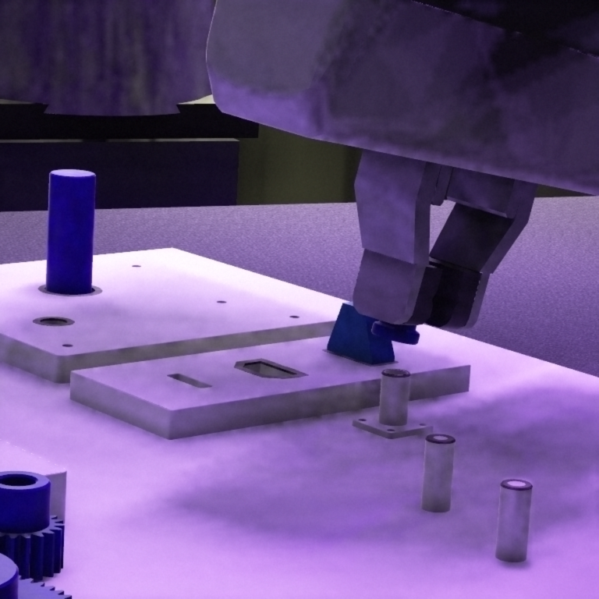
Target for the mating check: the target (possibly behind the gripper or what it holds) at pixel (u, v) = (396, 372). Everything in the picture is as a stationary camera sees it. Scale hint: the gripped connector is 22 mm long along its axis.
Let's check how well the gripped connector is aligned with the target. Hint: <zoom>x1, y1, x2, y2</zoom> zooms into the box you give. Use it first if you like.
<zoom>360, 290, 460, 390</zoom>
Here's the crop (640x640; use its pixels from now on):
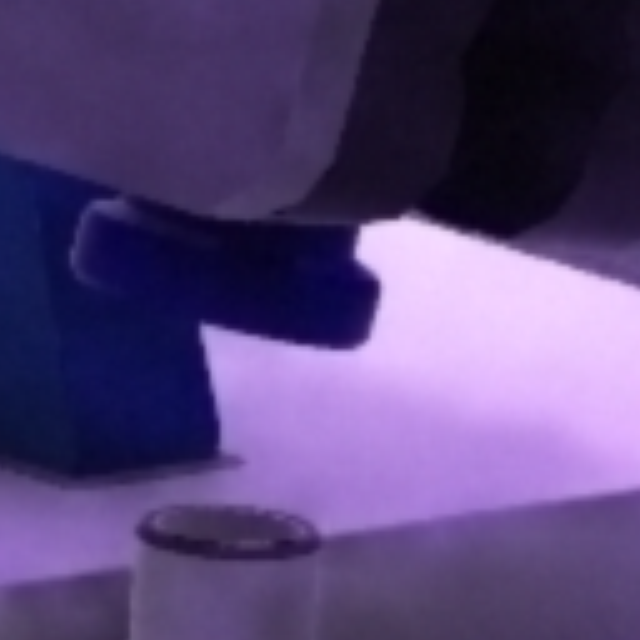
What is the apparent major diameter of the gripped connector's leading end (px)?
308 px
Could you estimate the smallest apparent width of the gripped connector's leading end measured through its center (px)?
34 px
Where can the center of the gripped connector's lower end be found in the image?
[217, 311]
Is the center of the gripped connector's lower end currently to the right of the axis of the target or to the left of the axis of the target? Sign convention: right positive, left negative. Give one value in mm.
-1.2
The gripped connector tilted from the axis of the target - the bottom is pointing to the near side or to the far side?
Near side
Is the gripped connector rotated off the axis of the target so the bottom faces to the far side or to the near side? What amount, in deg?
Near side, 7°
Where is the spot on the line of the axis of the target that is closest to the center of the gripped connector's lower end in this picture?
[244, 304]
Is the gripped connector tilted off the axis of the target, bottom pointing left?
Yes
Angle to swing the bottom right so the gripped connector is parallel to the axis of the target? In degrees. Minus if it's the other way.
10
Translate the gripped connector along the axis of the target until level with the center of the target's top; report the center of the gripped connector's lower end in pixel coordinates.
[202, 532]
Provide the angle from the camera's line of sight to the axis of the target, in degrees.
76°
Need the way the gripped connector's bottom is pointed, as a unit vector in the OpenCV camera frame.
[-0.24, 0.96, 0.10]
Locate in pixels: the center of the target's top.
[229, 525]
